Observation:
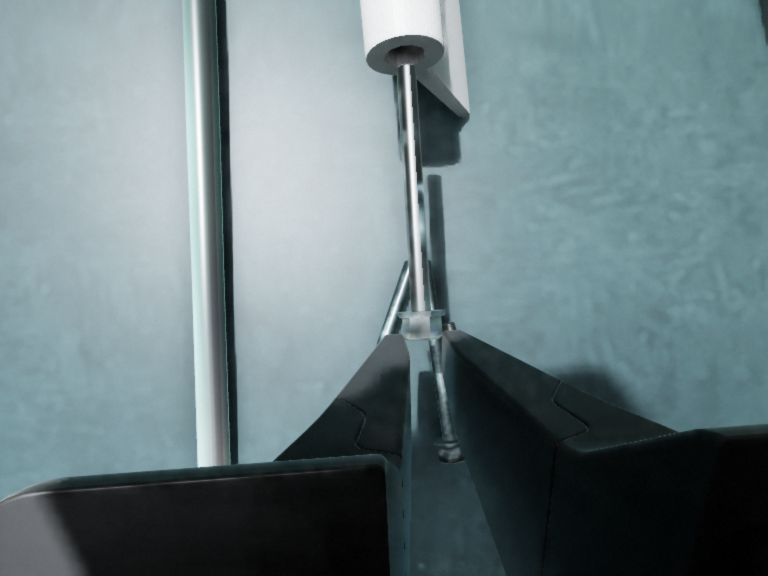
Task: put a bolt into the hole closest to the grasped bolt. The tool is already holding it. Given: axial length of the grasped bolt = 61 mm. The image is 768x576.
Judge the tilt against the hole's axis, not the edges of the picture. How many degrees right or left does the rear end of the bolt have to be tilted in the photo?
2° right.
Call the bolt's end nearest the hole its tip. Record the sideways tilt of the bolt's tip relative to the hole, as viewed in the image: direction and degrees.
Right, 2°
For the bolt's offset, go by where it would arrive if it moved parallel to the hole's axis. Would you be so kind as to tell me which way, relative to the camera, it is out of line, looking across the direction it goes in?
Toward the camera
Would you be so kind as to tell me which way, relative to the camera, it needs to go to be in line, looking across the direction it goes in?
Away from the camera
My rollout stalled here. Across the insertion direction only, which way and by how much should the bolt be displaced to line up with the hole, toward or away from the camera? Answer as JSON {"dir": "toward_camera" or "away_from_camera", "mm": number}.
{"dir": "away_from_camera", "mm": 3.2}
